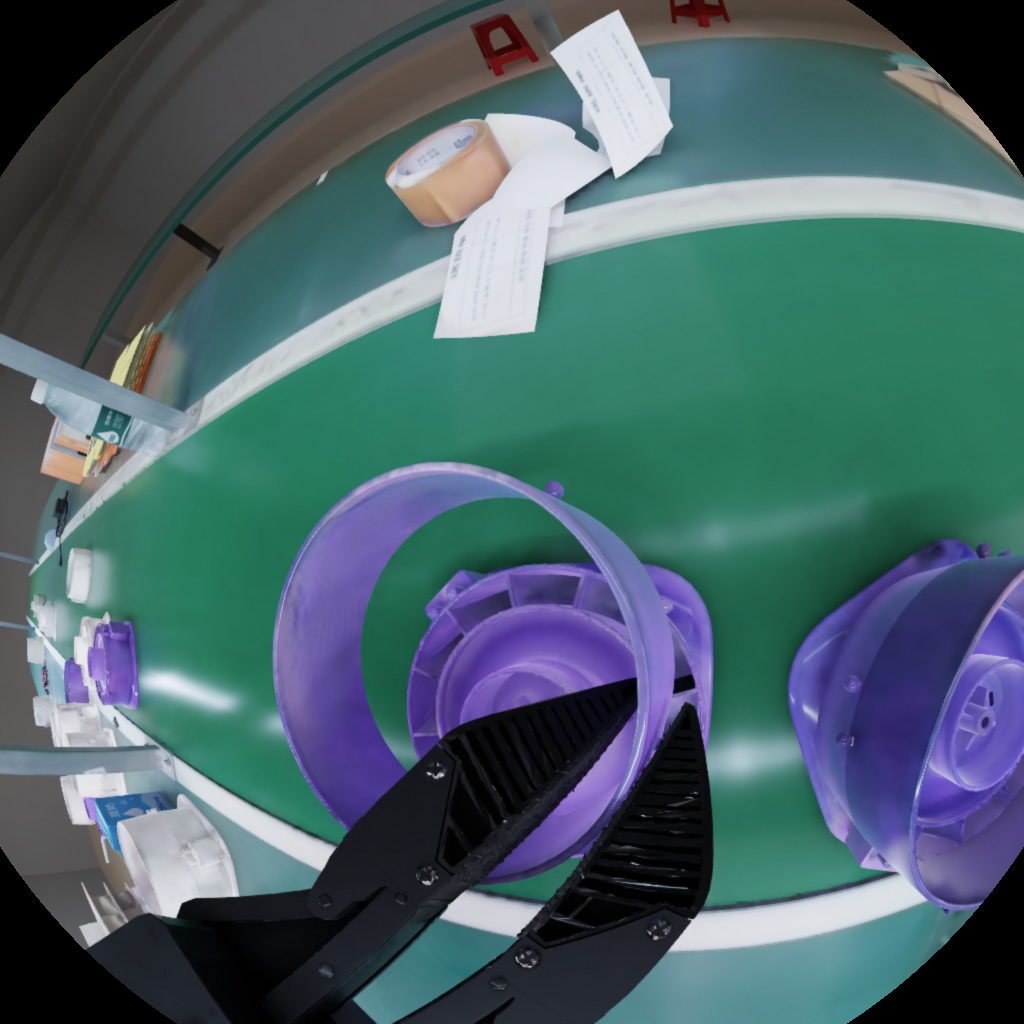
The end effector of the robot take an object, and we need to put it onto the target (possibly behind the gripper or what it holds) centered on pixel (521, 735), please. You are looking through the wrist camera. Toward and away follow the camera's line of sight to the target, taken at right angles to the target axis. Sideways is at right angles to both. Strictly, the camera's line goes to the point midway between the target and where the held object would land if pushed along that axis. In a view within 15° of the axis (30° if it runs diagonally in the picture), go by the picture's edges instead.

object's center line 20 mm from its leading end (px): (463, 673)
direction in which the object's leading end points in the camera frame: [0.38, 0.21, 0.90]
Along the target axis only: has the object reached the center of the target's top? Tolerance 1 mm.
yes
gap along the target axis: 1.0 mm
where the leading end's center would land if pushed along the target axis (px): (491, 665)
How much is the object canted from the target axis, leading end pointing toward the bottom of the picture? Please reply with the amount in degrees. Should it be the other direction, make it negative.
-1
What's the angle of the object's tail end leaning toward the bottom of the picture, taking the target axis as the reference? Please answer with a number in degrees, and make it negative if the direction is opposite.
1
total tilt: 1 degree
